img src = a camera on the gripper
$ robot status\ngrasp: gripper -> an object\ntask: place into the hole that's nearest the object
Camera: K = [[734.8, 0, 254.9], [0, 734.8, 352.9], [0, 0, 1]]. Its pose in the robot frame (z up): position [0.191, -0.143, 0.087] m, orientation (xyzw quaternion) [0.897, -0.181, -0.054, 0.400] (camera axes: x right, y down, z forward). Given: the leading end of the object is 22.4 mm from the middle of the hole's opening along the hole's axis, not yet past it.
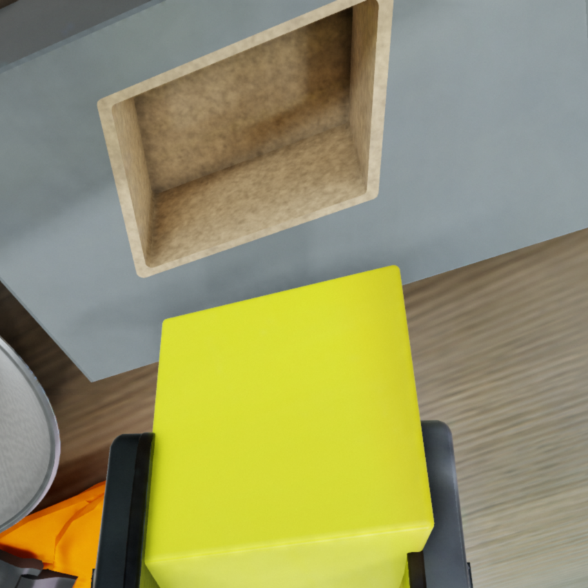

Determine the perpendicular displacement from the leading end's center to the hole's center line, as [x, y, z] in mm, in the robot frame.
[4.9, 22.8, 0.0]
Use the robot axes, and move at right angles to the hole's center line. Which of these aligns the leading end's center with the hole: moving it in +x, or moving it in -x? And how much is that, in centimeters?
+x, 0.49 cm
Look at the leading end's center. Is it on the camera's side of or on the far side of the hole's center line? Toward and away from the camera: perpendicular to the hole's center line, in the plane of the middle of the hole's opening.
far side
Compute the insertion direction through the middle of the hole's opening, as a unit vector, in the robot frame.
[0.00, 0.00, -1.00]
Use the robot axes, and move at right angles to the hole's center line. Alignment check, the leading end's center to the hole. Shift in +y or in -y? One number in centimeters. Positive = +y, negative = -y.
+2.28
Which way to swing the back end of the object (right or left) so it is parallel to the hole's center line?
right
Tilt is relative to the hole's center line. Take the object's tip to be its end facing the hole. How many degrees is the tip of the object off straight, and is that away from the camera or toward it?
8.7°, toward the camera
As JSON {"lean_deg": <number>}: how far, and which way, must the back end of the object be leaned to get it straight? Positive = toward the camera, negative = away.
{"lean_deg": 8.7}
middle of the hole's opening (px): [246, 152]
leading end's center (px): [275, 342]
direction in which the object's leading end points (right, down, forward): [0.00, -0.83, 0.55]
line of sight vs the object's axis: 55.6°
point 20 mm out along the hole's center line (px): [251, 226]
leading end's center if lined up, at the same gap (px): [252, 236]
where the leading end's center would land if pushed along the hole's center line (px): [267, 257]
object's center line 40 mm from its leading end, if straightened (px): [295, 560]
